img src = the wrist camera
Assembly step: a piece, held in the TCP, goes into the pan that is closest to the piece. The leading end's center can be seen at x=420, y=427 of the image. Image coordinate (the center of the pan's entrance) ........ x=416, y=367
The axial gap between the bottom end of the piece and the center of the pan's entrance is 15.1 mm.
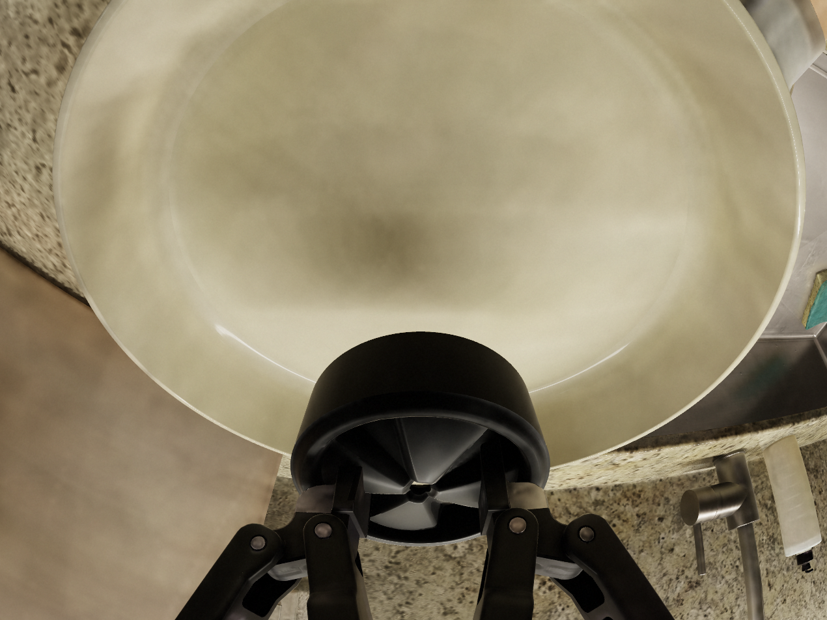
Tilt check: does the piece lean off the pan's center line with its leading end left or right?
Left
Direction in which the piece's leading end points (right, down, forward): [0.02, -0.47, 0.88]
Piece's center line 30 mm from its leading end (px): x=420, y=492
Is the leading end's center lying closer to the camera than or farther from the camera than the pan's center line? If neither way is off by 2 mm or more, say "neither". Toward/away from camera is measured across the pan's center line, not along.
Farther
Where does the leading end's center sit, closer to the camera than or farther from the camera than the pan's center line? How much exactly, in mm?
Farther, 18.0 mm
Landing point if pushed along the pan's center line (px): x=422, y=392
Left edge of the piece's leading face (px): x=309, y=420
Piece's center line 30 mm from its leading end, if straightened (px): x=414, y=504
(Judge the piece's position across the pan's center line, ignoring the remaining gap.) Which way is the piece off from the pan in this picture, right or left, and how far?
Right, 2.9 mm
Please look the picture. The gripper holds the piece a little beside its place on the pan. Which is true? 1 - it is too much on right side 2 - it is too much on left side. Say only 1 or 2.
1
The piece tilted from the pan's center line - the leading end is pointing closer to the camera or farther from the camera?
Farther
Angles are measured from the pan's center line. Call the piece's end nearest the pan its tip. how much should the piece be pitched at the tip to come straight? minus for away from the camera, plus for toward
+20°
